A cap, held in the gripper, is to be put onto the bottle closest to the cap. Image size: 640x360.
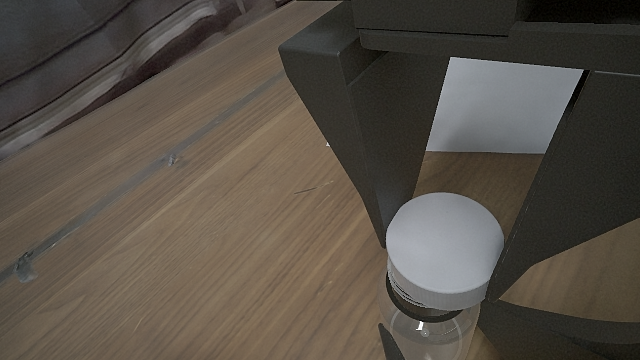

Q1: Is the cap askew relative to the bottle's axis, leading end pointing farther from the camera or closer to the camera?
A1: Farther
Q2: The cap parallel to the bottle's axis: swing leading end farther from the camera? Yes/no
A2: No
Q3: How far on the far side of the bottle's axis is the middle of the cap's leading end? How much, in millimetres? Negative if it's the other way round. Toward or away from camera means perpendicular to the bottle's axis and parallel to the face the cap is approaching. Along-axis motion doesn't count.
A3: -7
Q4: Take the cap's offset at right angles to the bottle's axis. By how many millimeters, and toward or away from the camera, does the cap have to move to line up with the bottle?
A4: 7 mm away from the camera.
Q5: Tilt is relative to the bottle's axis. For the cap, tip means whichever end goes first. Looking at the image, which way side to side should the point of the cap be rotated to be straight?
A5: Left
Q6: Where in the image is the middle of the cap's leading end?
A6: x=443, y=262
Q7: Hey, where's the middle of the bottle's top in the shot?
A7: x=427, y=261
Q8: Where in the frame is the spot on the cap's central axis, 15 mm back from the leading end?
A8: x=443, y=243
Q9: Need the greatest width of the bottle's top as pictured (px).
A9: 84 px
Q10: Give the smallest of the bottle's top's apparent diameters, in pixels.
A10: 68 px
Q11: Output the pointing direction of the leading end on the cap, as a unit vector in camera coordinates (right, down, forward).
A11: [0.30, 0.60, 0.74]
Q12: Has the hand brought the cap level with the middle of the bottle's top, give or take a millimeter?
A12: No
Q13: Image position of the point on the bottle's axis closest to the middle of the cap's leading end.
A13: x=427, y=243
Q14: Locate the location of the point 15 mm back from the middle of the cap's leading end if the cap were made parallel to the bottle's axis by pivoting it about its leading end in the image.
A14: x=446, y=238
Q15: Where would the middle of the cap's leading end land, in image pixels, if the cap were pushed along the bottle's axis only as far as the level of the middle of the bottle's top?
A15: x=442, y=280
